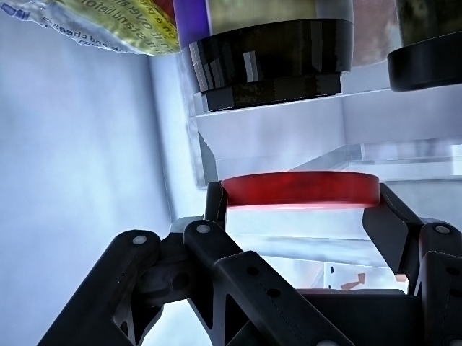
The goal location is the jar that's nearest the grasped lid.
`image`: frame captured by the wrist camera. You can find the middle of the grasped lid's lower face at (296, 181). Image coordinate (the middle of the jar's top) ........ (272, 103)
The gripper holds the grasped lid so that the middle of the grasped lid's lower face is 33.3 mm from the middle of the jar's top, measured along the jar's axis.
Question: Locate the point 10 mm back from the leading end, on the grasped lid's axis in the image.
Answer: (297, 205)

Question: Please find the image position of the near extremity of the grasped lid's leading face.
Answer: (300, 170)

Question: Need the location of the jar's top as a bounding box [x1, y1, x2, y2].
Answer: [205, 93, 342, 112]

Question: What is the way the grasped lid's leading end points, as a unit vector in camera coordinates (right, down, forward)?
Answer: [-0.01, -0.99, 0.13]

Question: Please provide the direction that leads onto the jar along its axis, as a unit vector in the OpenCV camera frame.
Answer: [-0.13, -0.98, -0.14]

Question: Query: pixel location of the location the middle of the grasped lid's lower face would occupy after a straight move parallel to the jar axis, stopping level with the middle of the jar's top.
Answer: (288, 100)

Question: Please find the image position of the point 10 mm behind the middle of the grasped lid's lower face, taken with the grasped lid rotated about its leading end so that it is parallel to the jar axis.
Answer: (299, 204)

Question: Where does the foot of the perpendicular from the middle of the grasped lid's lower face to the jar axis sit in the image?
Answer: (281, 181)

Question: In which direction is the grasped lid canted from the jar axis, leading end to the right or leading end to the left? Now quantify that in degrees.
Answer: 5 degrees right

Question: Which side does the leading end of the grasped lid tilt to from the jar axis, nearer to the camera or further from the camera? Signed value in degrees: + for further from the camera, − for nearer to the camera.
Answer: 17

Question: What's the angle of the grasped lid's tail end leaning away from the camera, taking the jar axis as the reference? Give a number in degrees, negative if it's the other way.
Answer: -17
